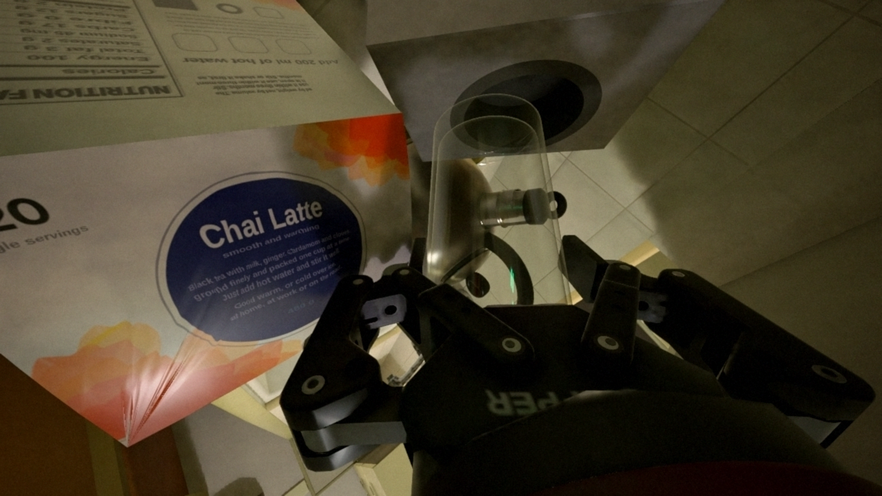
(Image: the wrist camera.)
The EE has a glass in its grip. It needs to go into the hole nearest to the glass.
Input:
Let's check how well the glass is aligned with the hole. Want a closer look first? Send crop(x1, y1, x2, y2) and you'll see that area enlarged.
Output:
crop(280, 0, 670, 390)
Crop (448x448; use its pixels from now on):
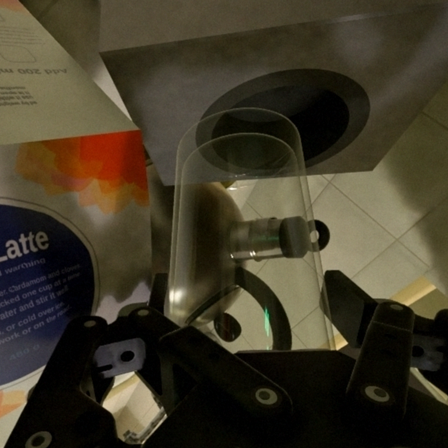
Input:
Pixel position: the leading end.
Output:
[236, 146]
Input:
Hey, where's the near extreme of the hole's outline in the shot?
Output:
[279, 87]
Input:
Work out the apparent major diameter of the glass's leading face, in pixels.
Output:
118 px
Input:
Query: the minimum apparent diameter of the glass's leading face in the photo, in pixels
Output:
69 px
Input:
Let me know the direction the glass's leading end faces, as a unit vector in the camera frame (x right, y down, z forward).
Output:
[-0.02, -0.98, 0.17]
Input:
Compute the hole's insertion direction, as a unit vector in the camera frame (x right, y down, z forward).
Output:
[0.01, -0.99, 0.16]
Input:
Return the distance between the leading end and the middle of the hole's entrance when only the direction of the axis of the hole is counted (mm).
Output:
6.4 mm
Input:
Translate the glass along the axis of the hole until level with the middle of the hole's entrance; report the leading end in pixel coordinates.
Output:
[236, 136]
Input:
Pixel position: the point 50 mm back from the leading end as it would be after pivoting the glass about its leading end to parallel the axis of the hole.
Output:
[238, 230]
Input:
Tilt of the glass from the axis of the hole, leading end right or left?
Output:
left
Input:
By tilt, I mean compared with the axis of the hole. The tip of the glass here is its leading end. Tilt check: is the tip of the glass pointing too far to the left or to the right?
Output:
left
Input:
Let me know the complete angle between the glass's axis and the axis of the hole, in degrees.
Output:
2 deg
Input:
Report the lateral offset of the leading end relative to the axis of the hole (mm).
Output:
23.2 mm
